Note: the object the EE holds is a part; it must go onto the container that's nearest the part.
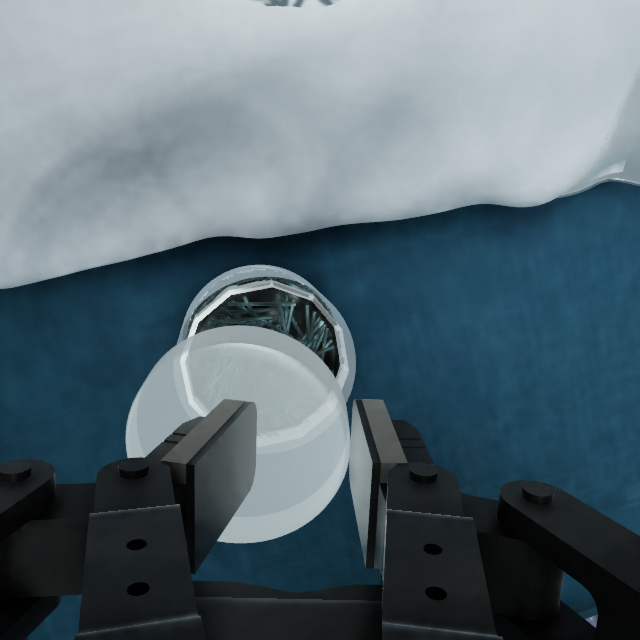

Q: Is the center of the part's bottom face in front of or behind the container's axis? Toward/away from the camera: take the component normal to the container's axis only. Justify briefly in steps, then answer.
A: Leading end at (242, 425), container at (266, 366)
Gap along the axis ≈ 19.0 mm
Pushed straight on, it lands at (240, 403)
Its miss has a component of 31.9 px away from the viewer
Scale that way ≈ 3.4 px/mm
Offset = 31.9 / 3.4 = 9.4 mm
Answer: Behind
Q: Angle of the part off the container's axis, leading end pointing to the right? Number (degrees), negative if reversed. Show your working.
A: Leading end at (242, 425)
10 mm back along its center line: (238, 444)
If it were straight, that would be at (244, 439)
The difference has a component of 6.1 px to the left
At about 4.18 px/mm, that's 6.1 / 4.18 = 1.5 mm
Its rear end leans asin(1.5 / 10) = 9° that way, so its leading end points to the right
Answer: 9
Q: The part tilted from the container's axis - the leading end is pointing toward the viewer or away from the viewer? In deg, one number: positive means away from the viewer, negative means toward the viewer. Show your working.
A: Leading end at (242, 425)
10 mm back along its center line: (238, 444)
If it were straight, that would be at (244, 439)
The difference has a component of 3.9 px away from the viewer
At about 3.92 px/mm, that's 3.9 / 3.92 = 1.0 mm
Its rear end leans asin(1.0 / 10) = 6° that way, so its leading end points toward the viewer
Answer: -6
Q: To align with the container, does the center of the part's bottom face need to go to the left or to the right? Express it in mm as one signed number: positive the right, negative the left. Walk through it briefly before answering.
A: Leading end at (242, 425), container at (266, 366)
Gap along the axis ≈ 19.0 mm
Pushed straight on, it lands at (240, 403)
Its miss has a component of 31.7 px to the left
Scale that way ≈ 3.55 px/mm
Offset = 31.7 / 3.55 = 8.9 mm
Answer: 8.9
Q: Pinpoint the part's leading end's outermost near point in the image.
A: (222, 326)
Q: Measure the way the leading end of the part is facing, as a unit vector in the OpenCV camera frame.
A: [-0.02, -0.30, 0.96]
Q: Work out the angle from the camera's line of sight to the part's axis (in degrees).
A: 27
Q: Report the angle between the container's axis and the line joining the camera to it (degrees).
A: 15
